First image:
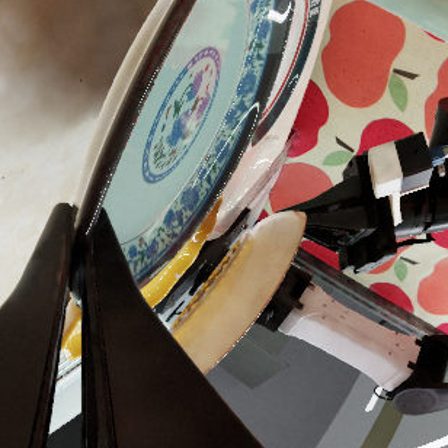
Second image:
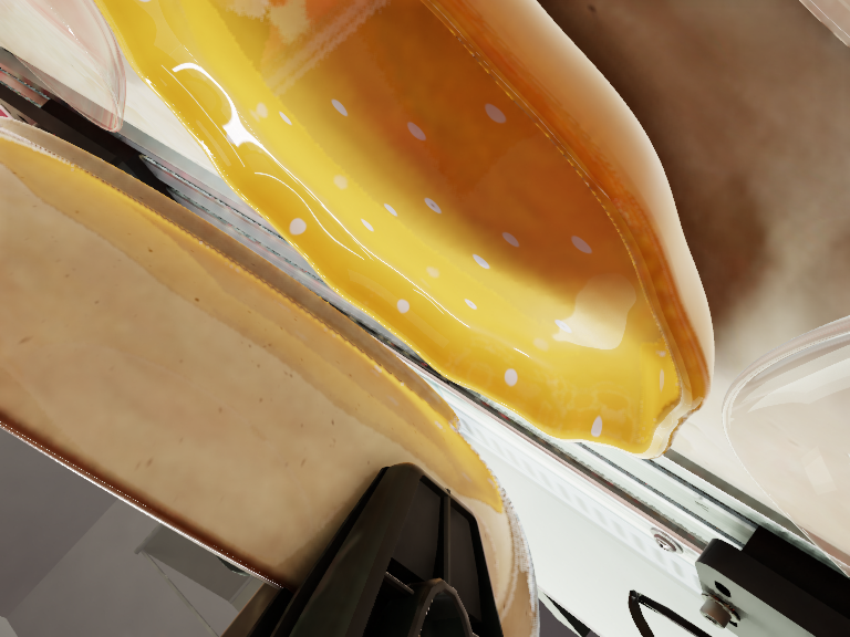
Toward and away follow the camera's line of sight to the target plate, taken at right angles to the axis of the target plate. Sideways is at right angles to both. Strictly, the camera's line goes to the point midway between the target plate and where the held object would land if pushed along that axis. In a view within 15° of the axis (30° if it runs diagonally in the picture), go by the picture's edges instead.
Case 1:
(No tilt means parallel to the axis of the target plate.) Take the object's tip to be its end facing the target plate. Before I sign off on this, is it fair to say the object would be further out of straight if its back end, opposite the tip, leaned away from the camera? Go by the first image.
Yes
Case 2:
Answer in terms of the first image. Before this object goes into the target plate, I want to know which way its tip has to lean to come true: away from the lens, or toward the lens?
Away from the lens
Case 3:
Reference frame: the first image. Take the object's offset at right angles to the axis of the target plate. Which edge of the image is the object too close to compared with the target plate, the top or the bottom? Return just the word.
top
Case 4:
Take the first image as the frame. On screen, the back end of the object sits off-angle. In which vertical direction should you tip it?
Down
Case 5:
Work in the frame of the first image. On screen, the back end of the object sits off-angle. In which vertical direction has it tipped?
Up
